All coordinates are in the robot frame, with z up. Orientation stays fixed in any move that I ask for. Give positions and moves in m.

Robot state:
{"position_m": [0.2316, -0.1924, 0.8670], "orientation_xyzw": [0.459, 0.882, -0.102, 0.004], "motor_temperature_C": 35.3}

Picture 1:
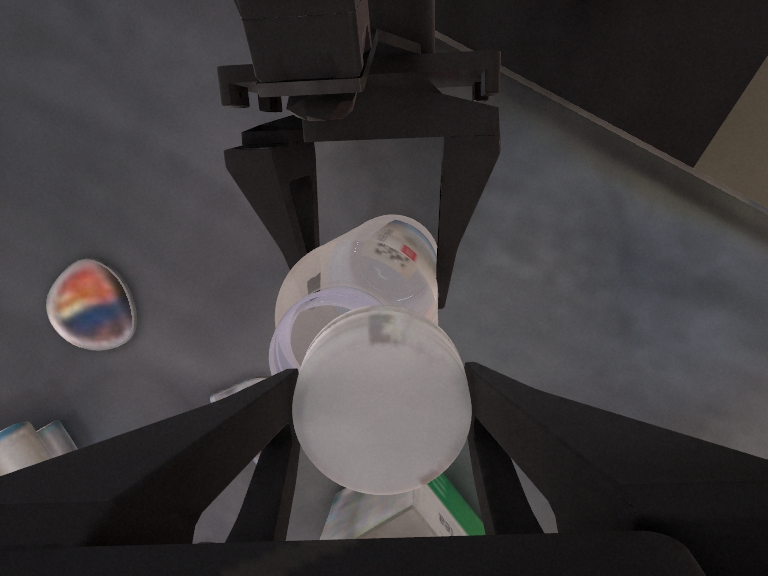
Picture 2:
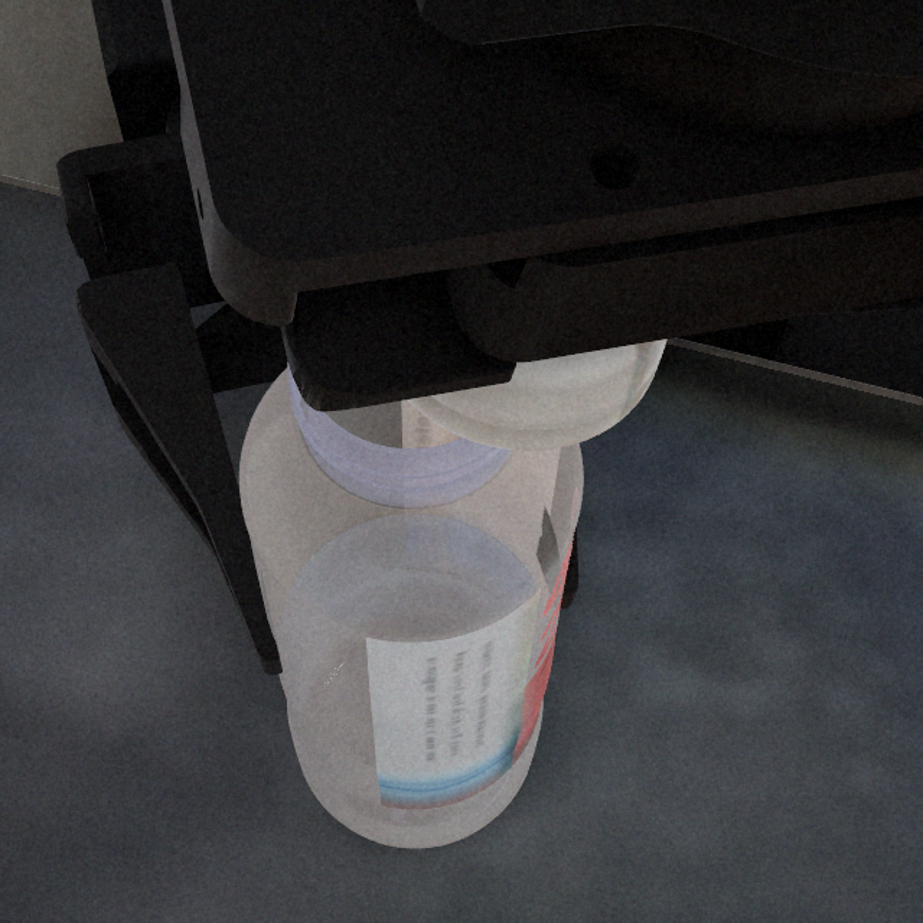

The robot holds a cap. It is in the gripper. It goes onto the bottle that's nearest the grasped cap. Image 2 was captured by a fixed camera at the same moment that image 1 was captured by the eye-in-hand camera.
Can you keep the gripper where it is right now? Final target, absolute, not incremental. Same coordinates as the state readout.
[0.2316, -0.1924, 0.8670]
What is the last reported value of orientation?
[0.459, 0.882, -0.102, 0.004]
